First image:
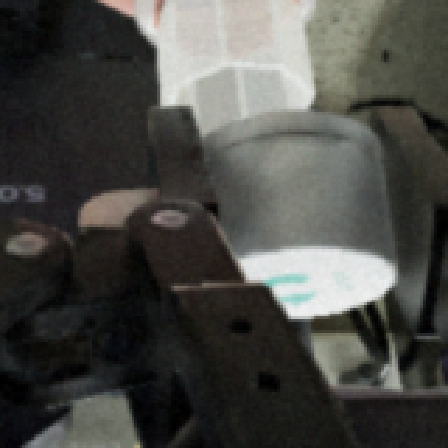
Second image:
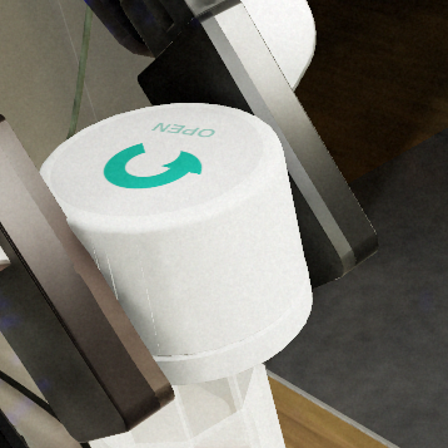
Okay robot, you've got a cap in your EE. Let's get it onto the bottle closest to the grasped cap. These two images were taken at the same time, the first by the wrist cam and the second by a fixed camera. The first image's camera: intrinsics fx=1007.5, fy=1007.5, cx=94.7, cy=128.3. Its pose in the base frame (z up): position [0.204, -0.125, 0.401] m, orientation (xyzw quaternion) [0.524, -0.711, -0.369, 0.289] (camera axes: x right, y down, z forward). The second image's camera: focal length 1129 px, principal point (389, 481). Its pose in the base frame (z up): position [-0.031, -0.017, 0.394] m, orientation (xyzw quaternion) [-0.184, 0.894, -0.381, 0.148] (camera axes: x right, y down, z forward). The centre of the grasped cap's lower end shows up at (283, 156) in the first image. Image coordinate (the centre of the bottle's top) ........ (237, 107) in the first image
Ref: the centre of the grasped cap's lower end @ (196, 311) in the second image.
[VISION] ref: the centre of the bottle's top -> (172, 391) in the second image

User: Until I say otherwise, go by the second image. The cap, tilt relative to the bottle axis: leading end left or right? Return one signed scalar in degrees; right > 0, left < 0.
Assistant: -1
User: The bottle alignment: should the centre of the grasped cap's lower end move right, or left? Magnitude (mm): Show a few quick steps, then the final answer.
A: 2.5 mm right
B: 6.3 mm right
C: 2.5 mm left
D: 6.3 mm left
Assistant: Leading end at (196, 311), bottle at (172, 391)
Gap along the axis ≈ 9.6 mm
Pushed straight on, it lands at (213, 368)
Its miss has a component of 45.6 px right
Scale that way ≈ 7.2 px/mm
Offset = 45.6 / 7.2 = 6.3 mm
Answer: D
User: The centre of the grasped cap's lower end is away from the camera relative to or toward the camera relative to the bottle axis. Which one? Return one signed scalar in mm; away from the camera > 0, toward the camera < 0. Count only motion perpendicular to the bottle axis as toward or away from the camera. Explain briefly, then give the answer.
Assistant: The second image: leading end at (196, 311), bottle at (172, 391)
The first image: leading end at (283, 156), bottle at (237, 107)
Let g be the gap along the axis, d the offset away from the second image's camera, and s the offset to the right in the second image
s ≈ 6.3 mm
In the second image it looks 9.3 mm out along the axis: 0.82 g + 0.57 d - 0.01 s = 9.3
In the first image it looks 9.1 mm out along the axis: 0.82 g - 0.43 d + 0.37 s = 9.1
Solving: g = 9.6 mm, d = 2.6 mm
Answer: +2.6
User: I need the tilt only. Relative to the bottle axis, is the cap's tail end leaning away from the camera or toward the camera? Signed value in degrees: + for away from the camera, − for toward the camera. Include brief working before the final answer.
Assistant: Leading end at (196, 311)
20 mm back along its center line: (163, 180)
If it were straight, that would be at (158, 176)
The difference has a component of 4.8 px toward the camera
At about 3.58 px/mm, that's 4.8 / 3.58 = 1.3 mm
Its tail end leans asin(1.3 / 20) = 4° that way, so its leading end points away from the camera
Answer: -4
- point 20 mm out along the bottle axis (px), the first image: (250, 209)
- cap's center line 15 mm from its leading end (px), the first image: (293, 239)
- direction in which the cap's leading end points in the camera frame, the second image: [0.09, 0.70, 0.71]
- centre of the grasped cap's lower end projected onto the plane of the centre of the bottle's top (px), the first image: (276, 109)
